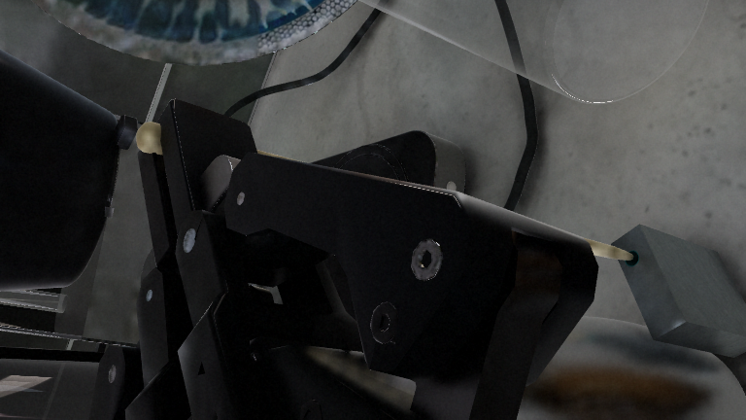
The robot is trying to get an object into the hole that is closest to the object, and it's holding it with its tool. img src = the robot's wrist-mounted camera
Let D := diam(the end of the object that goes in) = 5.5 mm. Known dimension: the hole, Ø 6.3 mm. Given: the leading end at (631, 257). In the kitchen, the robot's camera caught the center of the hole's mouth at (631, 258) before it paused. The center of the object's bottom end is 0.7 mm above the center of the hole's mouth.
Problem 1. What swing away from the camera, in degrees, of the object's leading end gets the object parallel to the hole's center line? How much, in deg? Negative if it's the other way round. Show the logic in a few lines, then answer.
Leading end at (631, 257)
50 mm back along its center line: (566, 241)
If it were straight, that would be at (553, 232)
The difference has a component of 14.6 px closer to the camera
At about 1.99 px/mm, that's 14.6 / 1.99 = 7.3 mm
Its back end leans asin(7.3 / 50) = 8° that way, so its leading end points farther from the camera
So: -8
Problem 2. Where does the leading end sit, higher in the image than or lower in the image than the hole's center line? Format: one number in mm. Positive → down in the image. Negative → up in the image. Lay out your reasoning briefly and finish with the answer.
Leading end at (631, 257), hole at (631, 258)
Gap along the axis ≈ 0.7 mm
Pushed straight in, it lands at (632, 257)
Its miss has a component of 1.2 px up in the image
Scale that way ≈ 2.36 px/mm
Offset = 1.2 / 2.36 = 0.5 mm
So: -0.5
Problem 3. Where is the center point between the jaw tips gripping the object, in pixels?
(193, 136)
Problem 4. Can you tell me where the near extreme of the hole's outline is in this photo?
(638, 260)
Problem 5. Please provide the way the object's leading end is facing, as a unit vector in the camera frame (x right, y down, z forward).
[0.73, 0.16, 0.67]
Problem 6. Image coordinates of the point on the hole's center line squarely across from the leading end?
(631, 258)
